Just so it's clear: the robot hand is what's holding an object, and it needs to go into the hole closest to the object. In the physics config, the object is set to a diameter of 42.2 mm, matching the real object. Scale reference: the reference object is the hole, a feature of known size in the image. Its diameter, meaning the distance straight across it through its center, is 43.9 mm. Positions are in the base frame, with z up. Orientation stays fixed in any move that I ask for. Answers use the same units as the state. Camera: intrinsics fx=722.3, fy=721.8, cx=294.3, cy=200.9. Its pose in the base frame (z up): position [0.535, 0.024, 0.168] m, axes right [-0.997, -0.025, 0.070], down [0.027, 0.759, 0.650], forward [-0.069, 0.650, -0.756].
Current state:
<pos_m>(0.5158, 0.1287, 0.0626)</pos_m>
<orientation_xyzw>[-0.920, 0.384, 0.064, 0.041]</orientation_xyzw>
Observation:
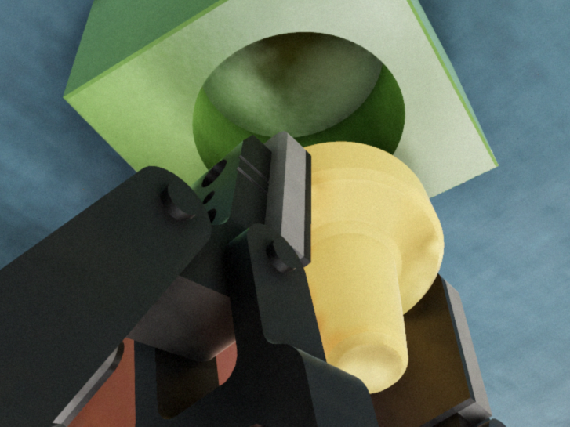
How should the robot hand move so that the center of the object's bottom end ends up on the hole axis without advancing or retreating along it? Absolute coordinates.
(0.5237, 0.1076, 0.0626)

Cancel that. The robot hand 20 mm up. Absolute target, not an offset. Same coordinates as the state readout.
(0.5158, 0.1287, 0.0826)
